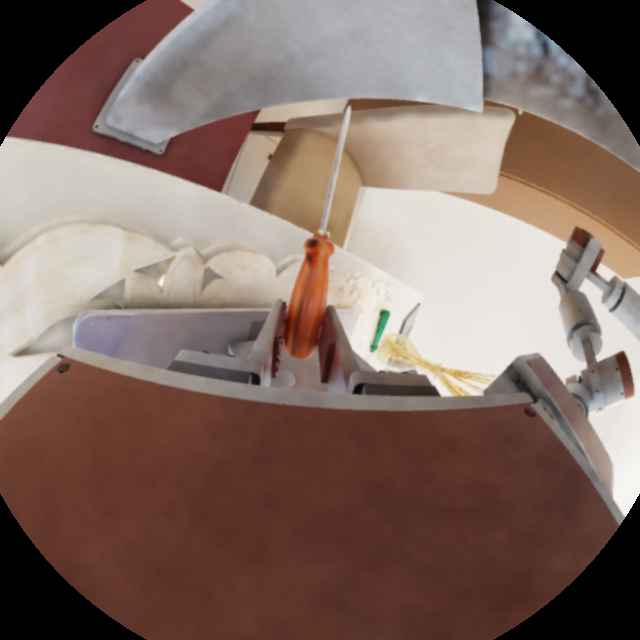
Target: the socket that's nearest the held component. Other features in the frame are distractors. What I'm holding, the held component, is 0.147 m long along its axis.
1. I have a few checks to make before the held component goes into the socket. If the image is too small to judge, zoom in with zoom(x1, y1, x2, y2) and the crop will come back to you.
zoom(180, 220, 380, 420)
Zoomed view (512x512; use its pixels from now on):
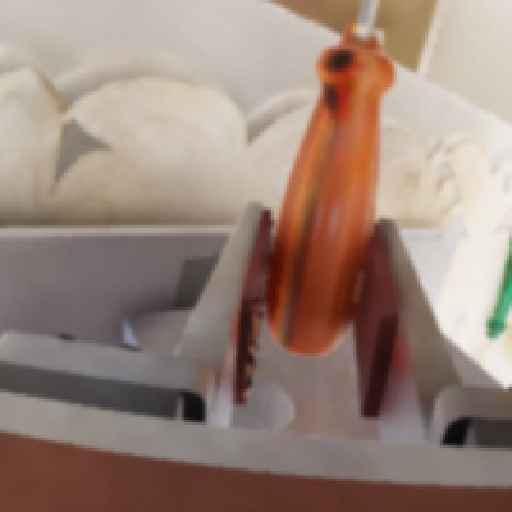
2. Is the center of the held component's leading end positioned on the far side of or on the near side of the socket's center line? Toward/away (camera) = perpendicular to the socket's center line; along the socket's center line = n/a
Far side
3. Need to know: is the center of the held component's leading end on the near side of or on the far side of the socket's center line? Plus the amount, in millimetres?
Far side, 3.7 mm
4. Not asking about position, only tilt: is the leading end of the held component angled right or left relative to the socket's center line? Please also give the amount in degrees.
Left, 0.2°
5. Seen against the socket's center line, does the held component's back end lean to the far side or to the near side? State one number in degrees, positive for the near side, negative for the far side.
-9.5
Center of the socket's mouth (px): (242, 404)
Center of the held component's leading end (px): (301, 349)
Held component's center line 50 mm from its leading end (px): (345, 123)
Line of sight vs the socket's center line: 50.6°
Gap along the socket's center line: 15.3 mm
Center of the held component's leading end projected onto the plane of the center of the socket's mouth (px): (291, 402)
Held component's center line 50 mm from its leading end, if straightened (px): (345, 130)
